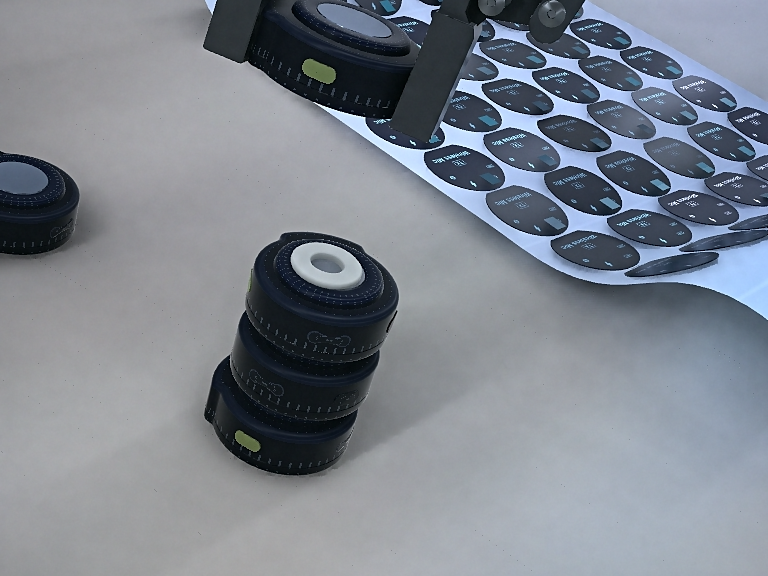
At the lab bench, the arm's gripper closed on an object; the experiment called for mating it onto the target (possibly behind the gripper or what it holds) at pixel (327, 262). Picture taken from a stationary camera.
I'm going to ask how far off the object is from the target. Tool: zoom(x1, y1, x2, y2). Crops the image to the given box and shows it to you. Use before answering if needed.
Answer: zoom(190, 0, 640, 450)
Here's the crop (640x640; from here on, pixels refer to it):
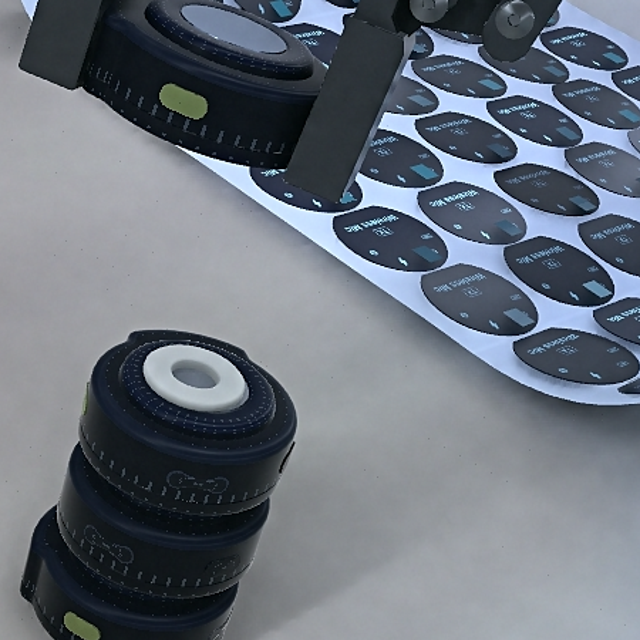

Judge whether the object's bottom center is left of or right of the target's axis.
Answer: left

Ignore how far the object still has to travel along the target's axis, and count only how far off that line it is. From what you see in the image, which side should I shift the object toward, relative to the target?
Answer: The right

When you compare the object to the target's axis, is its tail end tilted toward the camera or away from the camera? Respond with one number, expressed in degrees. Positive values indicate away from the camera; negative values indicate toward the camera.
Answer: 7

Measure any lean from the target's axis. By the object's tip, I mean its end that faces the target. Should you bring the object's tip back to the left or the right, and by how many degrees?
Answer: The right, 4°

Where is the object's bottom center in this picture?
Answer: (195, 114)

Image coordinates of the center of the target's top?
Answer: (195, 372)

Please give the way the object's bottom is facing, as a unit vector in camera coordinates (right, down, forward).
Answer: [-0.34, 0.84, 0.42]

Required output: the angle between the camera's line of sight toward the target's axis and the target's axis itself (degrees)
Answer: 58 degrees

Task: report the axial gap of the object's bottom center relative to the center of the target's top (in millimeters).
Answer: 36.6 mm

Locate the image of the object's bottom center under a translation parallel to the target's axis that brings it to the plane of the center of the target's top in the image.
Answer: (131, 352)

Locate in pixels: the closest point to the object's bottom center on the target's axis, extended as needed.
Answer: (265, 136)
